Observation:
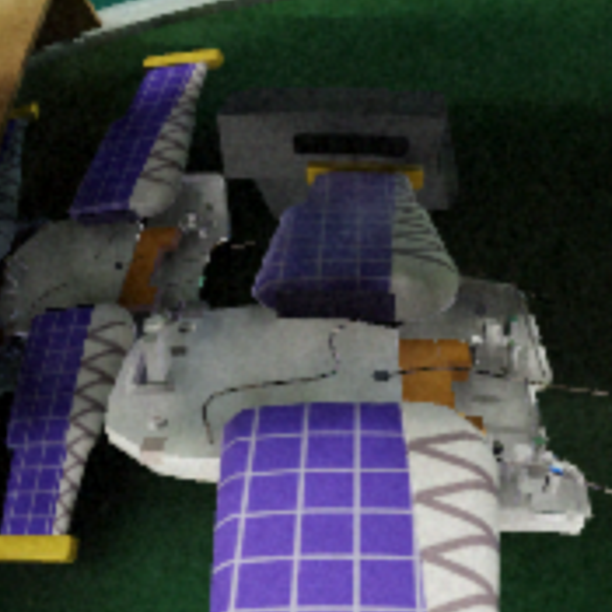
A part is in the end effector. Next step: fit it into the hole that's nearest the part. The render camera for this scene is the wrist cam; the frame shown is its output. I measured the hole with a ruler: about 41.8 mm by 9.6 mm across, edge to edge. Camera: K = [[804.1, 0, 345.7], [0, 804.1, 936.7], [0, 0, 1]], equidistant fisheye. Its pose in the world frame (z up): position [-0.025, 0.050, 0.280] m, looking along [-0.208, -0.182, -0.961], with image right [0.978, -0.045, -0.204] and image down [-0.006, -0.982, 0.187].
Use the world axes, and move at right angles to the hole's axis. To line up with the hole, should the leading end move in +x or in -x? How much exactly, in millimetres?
-x, 4.6 mm
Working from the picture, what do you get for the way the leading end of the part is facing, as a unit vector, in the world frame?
[-0.05, 0.88, -0.48]
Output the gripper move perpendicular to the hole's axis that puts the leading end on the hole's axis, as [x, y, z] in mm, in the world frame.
[-4.6, 2.8, 6.4]
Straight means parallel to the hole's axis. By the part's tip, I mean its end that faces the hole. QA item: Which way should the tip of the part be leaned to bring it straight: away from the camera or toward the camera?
The tip should be leaned 8° toward the camera.
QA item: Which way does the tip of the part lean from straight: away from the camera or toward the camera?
The tip leans 8° away from the camera.
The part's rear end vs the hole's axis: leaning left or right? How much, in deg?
Right, 3°
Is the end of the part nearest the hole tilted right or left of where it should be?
left
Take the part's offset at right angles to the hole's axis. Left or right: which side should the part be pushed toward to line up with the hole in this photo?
left
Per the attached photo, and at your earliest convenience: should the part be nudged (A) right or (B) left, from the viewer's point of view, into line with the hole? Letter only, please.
B
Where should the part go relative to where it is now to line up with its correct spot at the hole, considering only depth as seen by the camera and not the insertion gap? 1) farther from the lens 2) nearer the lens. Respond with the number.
2
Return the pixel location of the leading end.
(364, 170)
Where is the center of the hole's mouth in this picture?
(350, 144)
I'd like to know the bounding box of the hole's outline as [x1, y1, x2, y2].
[291, 133, 409, 157]
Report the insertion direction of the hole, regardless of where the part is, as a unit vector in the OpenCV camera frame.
[0.08, -0.98, 0.18]
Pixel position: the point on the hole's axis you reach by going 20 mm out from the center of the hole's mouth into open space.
(346, 164)
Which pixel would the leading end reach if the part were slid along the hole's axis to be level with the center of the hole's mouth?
(366, 158)
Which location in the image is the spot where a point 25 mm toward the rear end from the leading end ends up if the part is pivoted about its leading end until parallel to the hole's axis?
(359, 197)
